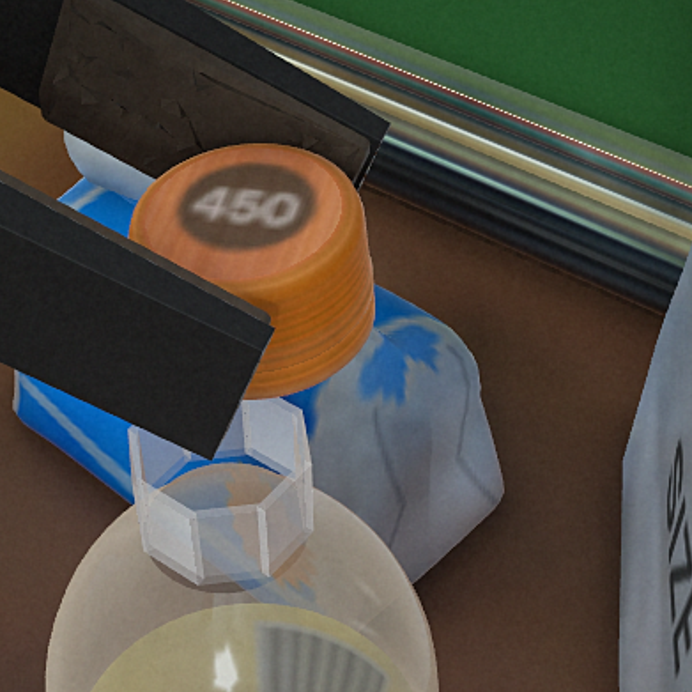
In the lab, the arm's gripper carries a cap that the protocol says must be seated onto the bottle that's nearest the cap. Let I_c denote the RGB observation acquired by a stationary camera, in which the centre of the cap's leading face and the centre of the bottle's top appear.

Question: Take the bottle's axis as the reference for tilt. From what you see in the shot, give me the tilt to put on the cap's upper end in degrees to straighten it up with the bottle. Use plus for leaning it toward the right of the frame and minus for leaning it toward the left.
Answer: 4°
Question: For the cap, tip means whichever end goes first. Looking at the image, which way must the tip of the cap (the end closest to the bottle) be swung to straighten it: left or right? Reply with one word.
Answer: left
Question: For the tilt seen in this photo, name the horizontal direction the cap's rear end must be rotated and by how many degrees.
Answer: Right, 4°
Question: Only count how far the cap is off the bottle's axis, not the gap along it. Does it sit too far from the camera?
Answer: Yes.
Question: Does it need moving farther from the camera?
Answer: No.
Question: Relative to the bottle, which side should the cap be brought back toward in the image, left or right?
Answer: Left
